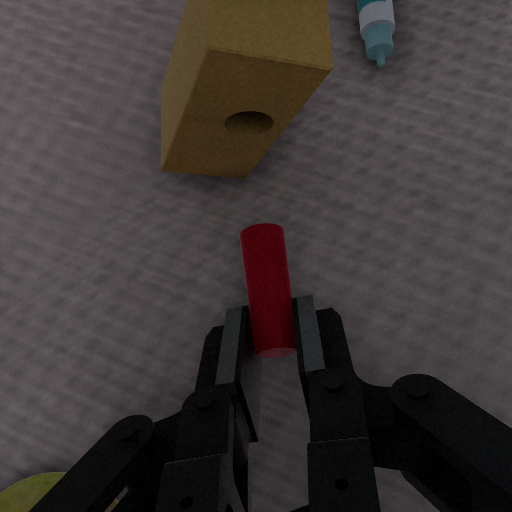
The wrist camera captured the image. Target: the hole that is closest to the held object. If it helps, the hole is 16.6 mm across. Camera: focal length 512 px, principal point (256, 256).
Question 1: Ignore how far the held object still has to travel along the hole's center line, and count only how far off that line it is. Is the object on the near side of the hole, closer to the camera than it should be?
No
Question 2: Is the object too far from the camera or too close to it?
Too far from the camera, by 6.9 mm.
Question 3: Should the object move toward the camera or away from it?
toward
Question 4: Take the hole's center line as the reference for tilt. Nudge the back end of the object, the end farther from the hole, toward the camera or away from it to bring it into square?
Away from it
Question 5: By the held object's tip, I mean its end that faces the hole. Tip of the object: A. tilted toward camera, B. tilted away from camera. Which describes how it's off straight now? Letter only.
B
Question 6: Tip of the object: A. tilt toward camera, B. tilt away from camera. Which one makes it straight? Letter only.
A
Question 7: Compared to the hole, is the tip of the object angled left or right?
Left.
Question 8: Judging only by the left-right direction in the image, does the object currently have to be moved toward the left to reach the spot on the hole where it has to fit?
Yes
